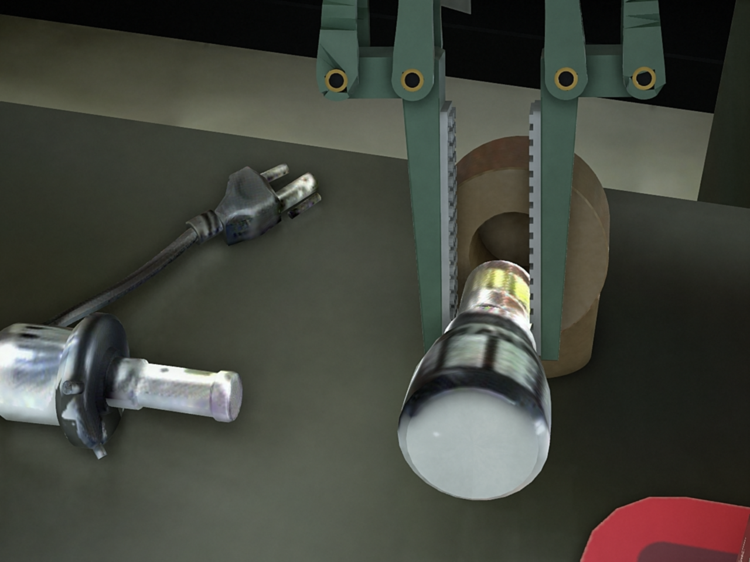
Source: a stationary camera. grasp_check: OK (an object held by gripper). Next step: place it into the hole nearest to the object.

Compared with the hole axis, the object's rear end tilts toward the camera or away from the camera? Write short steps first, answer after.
If it were straight, the object would be seen about 20° from end-on
It's seen about 28° from end-on
Its rear end leans 28 - 20 = 8° away from the camera, so its leading end points toward the camera
Answer: Away

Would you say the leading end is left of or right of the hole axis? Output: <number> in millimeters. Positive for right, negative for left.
-2.3

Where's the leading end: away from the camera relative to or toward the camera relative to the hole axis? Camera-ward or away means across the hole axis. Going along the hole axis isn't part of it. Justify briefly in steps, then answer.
Leading end at x=500, y=292, hole at x=515, y=257
Gap along the axis ≈ 9.7 mm
Pushed straight in, it lands at x=502, y=281
Its miss has a component of 26.6 px away from the camera
Scale that way ≈ 3.3 px/mm
Offset = 26.6 / 3.3 = 8.1 mm
Answer: Away
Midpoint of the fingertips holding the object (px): x=493, y=336
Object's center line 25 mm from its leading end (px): x=492, y=335
